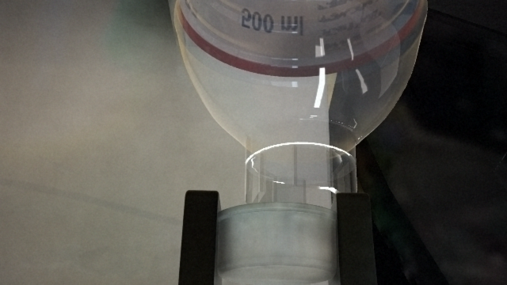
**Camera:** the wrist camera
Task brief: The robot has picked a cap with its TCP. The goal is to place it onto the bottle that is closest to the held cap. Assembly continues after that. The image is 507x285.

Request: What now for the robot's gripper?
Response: Shift the cap 5.4 mm right. Then push it straight on.
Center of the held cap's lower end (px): (276, 220)
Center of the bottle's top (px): (300, 201)
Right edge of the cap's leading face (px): (342, 220)
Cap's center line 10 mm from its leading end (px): (277, 265)
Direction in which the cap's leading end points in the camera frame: [0.01, -0.92, 0.40]
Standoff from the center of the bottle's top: 4.1 mm
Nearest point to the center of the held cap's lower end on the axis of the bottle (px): (300, 218)
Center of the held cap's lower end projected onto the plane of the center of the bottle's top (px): (276, 203)
